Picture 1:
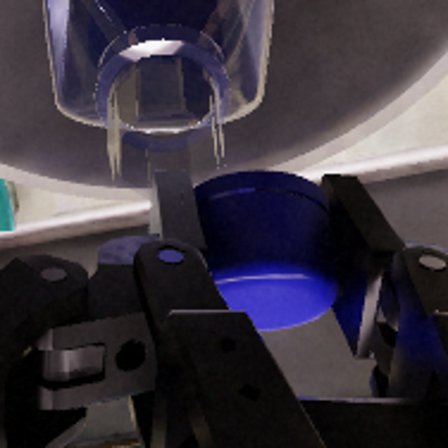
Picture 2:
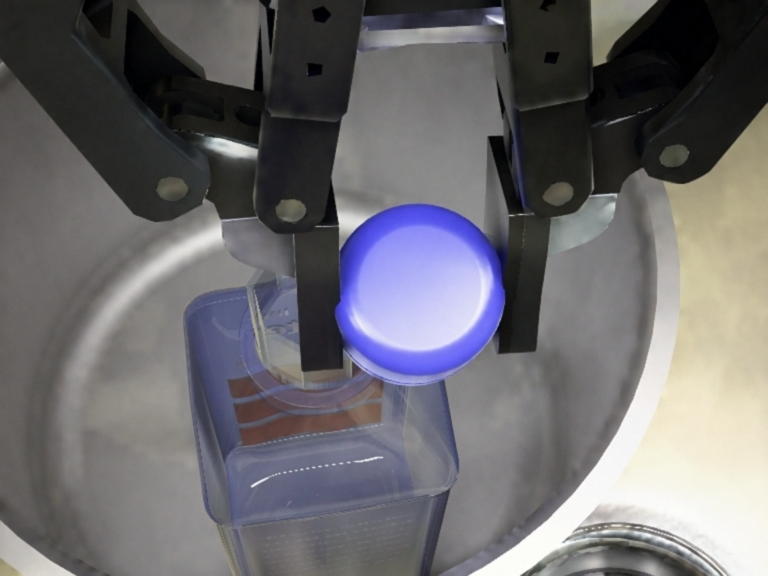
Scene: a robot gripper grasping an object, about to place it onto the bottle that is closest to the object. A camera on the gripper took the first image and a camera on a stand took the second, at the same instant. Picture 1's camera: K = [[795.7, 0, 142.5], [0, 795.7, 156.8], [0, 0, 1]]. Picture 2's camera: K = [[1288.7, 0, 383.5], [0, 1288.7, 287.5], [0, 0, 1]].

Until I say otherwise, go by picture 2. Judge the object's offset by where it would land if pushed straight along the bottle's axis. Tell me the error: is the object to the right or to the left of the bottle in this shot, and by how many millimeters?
To the right, 19.5 millimeters
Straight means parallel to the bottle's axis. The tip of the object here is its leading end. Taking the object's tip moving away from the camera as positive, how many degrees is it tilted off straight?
17°
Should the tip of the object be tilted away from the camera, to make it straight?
No
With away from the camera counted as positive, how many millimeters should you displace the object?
5.4 mm
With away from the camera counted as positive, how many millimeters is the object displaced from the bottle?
-5.4 mm
